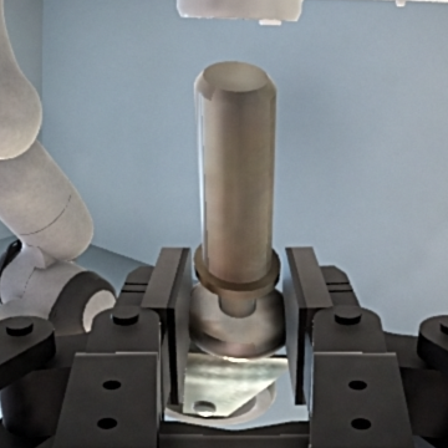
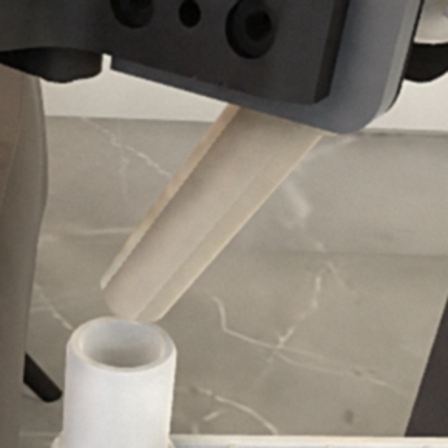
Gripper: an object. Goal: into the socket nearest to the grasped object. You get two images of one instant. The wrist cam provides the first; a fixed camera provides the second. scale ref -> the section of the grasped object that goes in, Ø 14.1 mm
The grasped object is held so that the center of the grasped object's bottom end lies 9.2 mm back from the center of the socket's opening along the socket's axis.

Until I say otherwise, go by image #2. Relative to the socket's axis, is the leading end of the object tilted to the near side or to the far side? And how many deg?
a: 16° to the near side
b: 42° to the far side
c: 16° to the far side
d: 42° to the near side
c

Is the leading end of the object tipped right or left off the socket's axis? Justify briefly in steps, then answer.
Leading end at (126, 299)
30 mm back along its center line: (218, 179)
If it were straight, that would be at (139, 130)
The difference has a component of 82.0 px right
At about 6.47 px/mm, that's 82.0 / 6.47 = 12.7 mm
Its back end leans asin(12.7 / 30) = 25° that way, so its leading end points left
So: left

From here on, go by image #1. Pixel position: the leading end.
(235, 74)

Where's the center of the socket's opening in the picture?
(238, 18)

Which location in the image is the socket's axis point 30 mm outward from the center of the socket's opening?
(231, 198)

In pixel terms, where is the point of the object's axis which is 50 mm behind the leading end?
(229, 270)

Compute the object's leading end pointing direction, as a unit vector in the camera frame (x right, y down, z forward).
[0.00, -0.77, -0.63]

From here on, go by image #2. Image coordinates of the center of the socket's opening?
(122, 343)

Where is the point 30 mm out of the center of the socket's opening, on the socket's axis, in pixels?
(133, 186)

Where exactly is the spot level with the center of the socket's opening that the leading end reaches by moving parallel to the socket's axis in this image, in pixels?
(123, 344)

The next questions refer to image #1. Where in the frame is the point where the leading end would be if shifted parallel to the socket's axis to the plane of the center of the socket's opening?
(237, 18)

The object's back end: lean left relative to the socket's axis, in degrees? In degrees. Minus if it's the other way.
0

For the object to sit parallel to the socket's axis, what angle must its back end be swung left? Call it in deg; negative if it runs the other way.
0
